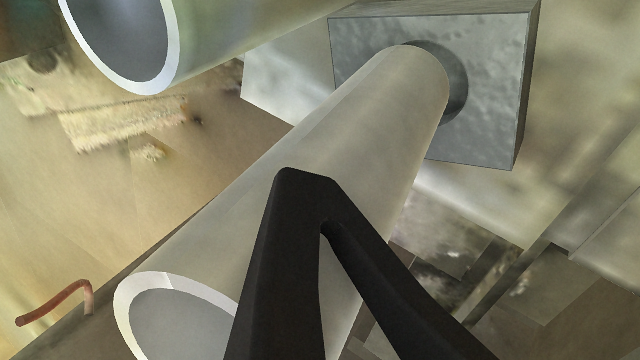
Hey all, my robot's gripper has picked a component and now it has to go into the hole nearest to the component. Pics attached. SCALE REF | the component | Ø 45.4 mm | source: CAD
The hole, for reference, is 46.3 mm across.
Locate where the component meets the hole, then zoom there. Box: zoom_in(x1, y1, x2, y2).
zoom_in(280, 0, 540, 260)
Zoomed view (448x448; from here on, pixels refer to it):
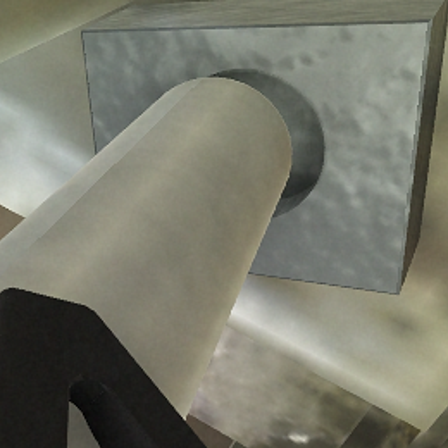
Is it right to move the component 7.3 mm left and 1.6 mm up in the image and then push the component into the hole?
No. That move goes the wrong way. Swing the component's tail end 7° left and 4° down in the image, pivoting on its leading end. Move the component 7.3 mm right and 1.6 mm up in the image. Then push it straight in.
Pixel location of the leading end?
x=211, y=156
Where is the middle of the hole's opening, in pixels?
x=243, y=148
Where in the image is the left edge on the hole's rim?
x=170, y=133
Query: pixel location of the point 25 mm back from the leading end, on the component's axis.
x=190, y=186
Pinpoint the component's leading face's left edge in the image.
x=137, y=143
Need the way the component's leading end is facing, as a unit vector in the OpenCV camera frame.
[0.39, -0.49, 0.78]
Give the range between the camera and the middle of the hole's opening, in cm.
22.4 cm
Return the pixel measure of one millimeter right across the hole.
3.3
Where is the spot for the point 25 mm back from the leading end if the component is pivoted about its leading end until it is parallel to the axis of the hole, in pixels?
x=178, y=189
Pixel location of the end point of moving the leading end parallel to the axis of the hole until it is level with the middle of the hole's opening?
x=219, y=148
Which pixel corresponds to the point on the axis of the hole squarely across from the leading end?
x=236, y=156
